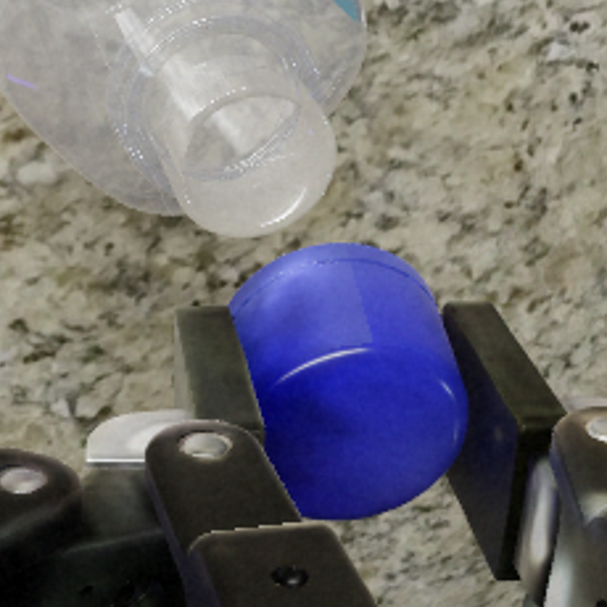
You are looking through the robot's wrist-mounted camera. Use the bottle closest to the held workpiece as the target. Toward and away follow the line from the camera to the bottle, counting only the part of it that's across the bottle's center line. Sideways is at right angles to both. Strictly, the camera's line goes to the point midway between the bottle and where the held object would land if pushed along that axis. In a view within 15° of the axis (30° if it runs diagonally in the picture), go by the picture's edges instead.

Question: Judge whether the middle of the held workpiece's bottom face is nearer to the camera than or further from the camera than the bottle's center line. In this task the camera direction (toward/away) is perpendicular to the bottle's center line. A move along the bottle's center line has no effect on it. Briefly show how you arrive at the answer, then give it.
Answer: Leading end at (328, 335), bottle at (255, 163)
Gap along the axis ≈ 24.2 mm
Pushed straight on, it lands at (280, 248)
Its miss has a component of 86.3 px further from the camera
Scale that way ≈ 5.58 px/mm
Offset = 86.3 / 5.58 = 15.5 mm
So: further
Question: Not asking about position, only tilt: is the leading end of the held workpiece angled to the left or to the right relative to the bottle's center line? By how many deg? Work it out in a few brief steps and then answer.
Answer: Leading end at (328, 335)
20 mm back along its center line: (351, 429)
If it were straight, that would be at (375, 423)
The difference has a component of 23.7 px to the left
At about 8.03 px/mm, that's 23.7 / 8.03 = 3.0 mm
Its rear end leans asin(3.0 / 20) = 9° that way, so its leading end points to the right
So: right, 9°
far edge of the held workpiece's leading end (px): (369, 409)
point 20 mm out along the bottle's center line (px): (293, 230)
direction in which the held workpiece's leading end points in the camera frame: [0.00, -0.41, 0.91]
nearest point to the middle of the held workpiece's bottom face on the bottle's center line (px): (302, 245)
